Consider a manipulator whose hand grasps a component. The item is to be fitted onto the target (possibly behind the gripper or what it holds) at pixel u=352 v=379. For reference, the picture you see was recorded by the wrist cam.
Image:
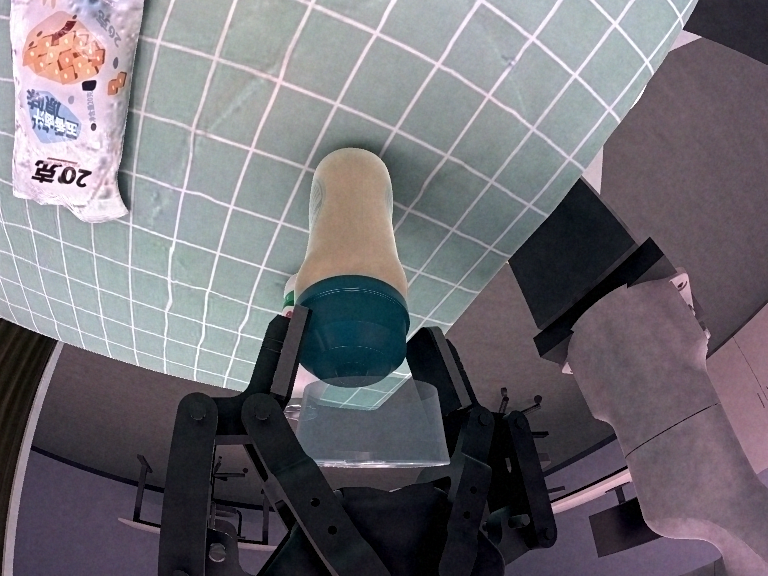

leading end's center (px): [370, 393]
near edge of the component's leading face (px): [370, 375]
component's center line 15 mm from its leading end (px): [370, 434]
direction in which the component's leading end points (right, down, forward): [-0.01, -0.87, 0.49]
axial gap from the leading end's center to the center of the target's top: 6.4 mm
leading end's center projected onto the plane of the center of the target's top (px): [369, 378]
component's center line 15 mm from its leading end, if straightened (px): [373, 431]
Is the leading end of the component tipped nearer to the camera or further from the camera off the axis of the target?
nearer
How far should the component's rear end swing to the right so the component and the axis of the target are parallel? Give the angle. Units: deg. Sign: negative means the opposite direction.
+4
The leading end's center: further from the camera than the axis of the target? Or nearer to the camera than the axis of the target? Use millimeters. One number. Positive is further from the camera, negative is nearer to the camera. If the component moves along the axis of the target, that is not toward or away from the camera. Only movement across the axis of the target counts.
+0.1
